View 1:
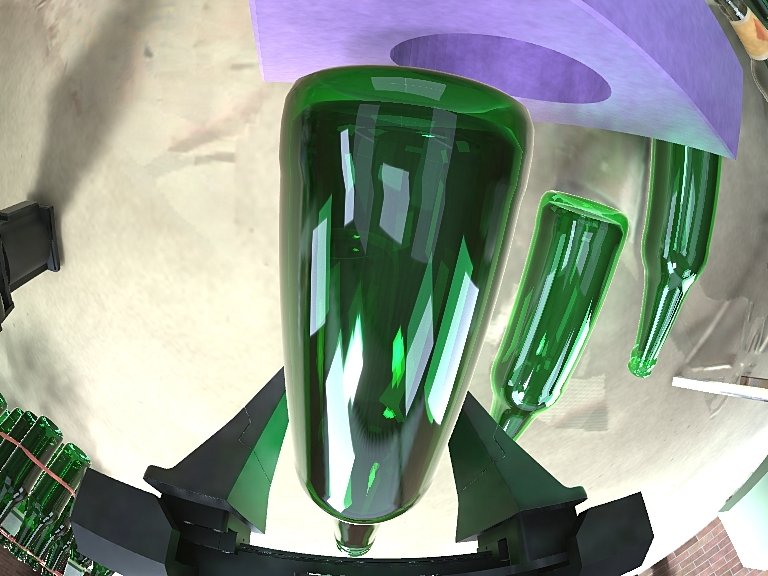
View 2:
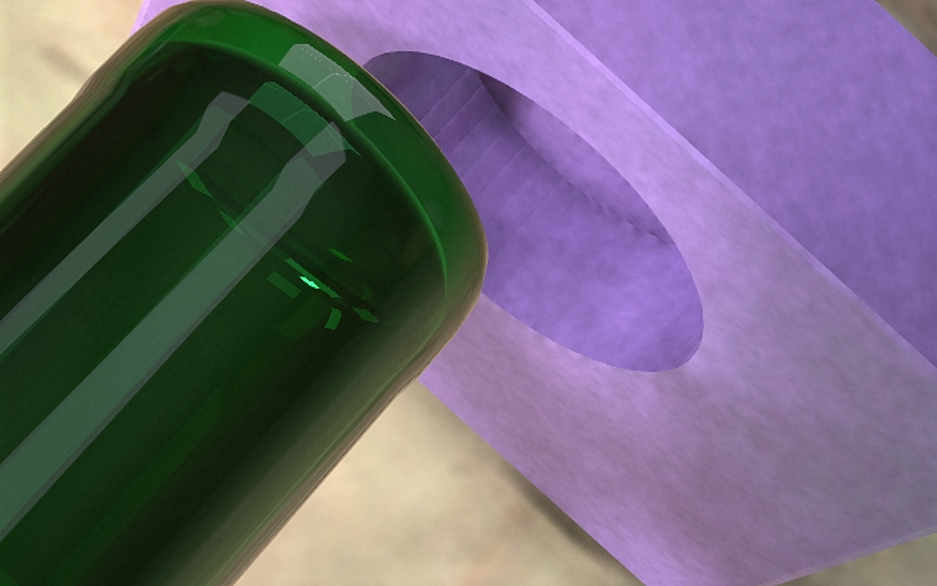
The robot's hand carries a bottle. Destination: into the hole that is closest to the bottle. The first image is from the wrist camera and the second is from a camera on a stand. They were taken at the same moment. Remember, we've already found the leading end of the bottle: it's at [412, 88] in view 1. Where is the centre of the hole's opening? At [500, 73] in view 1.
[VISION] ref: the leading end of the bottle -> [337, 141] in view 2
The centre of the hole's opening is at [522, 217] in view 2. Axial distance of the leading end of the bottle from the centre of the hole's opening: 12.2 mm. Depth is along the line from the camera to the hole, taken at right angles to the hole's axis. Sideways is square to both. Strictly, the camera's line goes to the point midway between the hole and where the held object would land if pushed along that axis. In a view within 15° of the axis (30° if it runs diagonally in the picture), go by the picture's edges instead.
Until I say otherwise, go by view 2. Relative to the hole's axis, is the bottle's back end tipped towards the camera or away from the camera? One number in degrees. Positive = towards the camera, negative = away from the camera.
0
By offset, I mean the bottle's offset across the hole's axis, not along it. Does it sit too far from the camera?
No.
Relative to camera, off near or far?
Near
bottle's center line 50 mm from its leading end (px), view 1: [390, 262]
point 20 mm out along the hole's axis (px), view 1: [492, 133]
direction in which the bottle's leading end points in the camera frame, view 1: [0.11, -0.90, -0.43]
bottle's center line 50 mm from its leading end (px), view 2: [119, 374]
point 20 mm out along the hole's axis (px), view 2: [443, 307]
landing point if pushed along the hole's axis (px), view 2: [387, 88]
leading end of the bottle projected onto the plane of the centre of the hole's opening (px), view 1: [418, 47]
